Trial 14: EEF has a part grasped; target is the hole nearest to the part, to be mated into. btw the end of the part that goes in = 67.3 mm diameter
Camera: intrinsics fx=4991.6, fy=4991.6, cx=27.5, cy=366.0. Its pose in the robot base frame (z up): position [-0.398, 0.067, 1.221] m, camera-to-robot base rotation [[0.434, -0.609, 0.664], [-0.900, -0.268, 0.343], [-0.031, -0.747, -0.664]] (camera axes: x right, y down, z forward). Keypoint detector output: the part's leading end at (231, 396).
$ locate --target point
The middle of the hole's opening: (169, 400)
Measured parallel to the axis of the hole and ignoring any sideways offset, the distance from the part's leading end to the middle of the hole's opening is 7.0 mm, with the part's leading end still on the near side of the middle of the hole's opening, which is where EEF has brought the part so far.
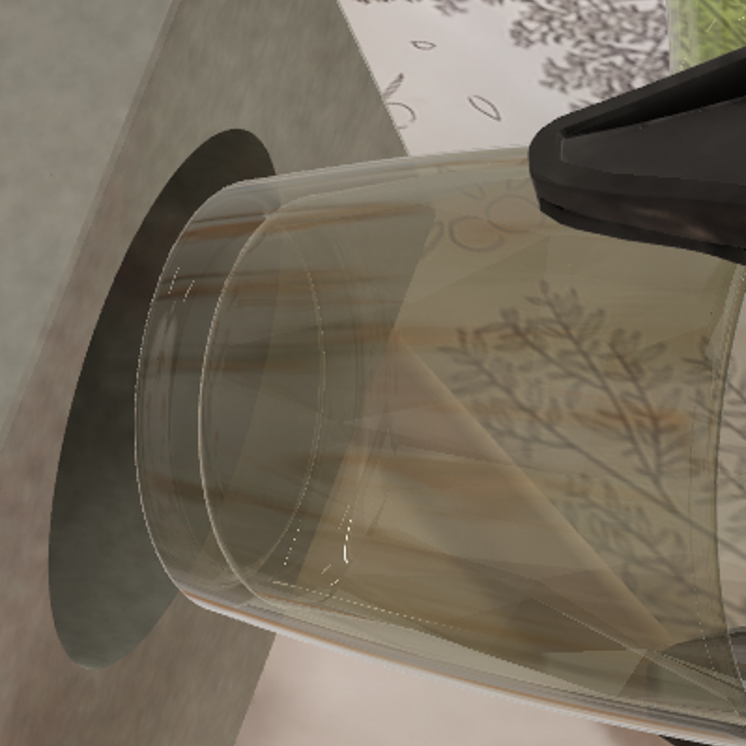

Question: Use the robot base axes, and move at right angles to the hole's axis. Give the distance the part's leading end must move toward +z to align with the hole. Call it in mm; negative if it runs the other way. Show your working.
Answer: Move toward the bottom of the picture ≈ 2.7 mm, along [-0.70, 0.00, -0.71]
Move further from the camera ≈ -2.2 mm, along [0.71, 0.00, -0.70]
z: 2.7 × -0.71 + -2.2 × -0.7 = -0.4 mm
Final answer: -0.4
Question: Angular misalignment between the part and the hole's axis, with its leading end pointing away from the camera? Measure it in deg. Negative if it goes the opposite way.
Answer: 9
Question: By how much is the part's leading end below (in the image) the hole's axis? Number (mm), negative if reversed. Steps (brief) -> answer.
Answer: Leading end at (231, 396), hole at (169, 400)
Gap along the axis ≈ 7.0 mm
Pushed straight in, it lands at (180, 381)
Its miss has a component of 21.7 px toward the top of the picture
Scale that way ≈ 7.95 px/mm
Offset = 21.7 / 7.95 = 2.7 mm
Final answer: -2.7
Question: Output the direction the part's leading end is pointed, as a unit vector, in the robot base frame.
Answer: [-0.02, 0.97, -0.25]
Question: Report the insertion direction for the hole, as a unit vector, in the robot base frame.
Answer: [0.00, 1.00, 0.00]
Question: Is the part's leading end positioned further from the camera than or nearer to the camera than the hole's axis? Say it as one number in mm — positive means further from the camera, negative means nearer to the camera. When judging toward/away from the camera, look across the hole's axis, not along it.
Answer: 2.2
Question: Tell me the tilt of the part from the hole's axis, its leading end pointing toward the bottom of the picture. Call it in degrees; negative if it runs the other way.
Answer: 11
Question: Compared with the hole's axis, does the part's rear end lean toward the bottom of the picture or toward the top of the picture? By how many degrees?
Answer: 11° up
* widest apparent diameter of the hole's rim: 560 px
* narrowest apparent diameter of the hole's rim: 177 px
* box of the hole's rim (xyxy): [48, 130, 281, 669]
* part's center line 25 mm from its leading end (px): (412, 409)
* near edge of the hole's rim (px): (79, 374)
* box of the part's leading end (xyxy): [129, 181, 326, 611]
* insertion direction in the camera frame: [-0.90, -0.27, 0.34]
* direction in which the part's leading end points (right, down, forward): [-0.87, -0.06, 0.48]
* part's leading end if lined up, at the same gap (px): (220, 415)
